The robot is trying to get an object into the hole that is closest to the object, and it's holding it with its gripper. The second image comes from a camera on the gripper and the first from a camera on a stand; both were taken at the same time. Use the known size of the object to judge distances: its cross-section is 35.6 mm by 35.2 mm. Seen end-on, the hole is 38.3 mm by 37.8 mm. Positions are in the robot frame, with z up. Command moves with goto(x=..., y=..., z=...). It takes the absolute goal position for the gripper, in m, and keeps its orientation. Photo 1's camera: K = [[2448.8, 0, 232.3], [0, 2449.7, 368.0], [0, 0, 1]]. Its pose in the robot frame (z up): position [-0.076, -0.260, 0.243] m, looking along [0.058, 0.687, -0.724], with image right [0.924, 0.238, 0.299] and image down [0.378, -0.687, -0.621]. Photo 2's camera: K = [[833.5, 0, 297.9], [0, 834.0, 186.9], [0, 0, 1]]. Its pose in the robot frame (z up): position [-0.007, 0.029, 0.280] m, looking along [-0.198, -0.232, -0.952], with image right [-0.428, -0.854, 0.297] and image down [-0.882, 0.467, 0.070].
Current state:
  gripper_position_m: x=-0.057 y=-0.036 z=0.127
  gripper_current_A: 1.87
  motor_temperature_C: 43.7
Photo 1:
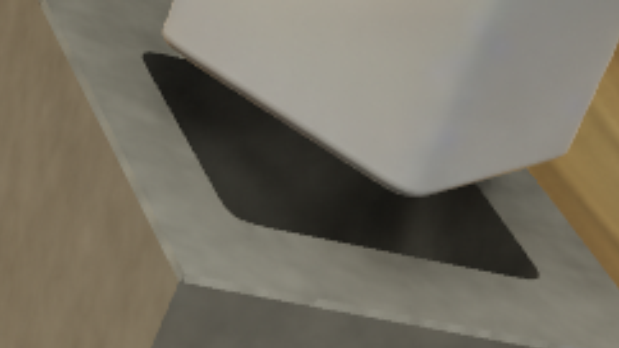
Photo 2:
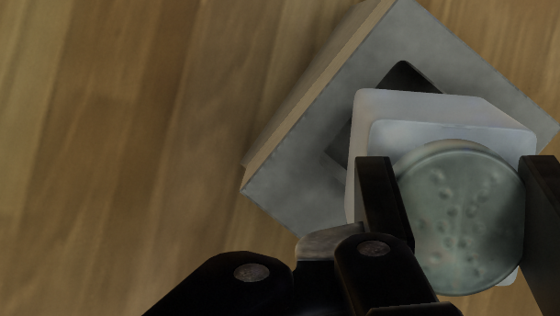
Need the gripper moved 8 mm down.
goto(x=-0.057, y=-0.036, z=0.119)

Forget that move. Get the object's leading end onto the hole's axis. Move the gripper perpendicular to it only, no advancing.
goto(x=-0.057, y=-0.036, z=0.127)
